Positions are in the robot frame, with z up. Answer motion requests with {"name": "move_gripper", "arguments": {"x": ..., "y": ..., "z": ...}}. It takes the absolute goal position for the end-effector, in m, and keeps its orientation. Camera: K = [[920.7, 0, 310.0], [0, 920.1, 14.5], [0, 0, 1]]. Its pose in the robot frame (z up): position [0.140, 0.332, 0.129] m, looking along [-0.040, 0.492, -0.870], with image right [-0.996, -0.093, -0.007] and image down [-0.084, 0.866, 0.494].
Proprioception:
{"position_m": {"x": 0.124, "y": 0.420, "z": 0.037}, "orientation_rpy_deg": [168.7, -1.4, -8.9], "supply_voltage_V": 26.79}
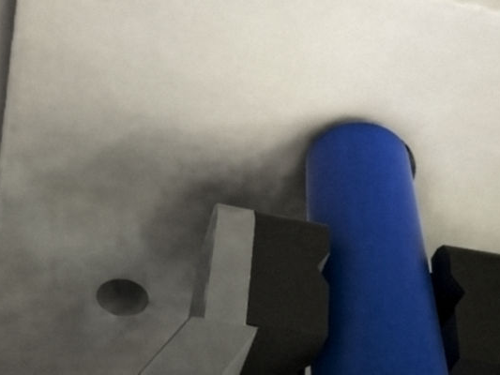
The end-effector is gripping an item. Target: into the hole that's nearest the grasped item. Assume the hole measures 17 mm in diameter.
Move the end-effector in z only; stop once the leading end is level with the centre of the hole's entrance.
{"name": "move_gripper", "arguments": {"x": 0.124, "y": 0.420, "z": 0.035}}
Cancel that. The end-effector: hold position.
{"name": "move_gripper", "arguments": {"x": 0.124, "y": 0.420, "z": 0.037}}
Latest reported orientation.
[168.7, -1.4, -8.9]
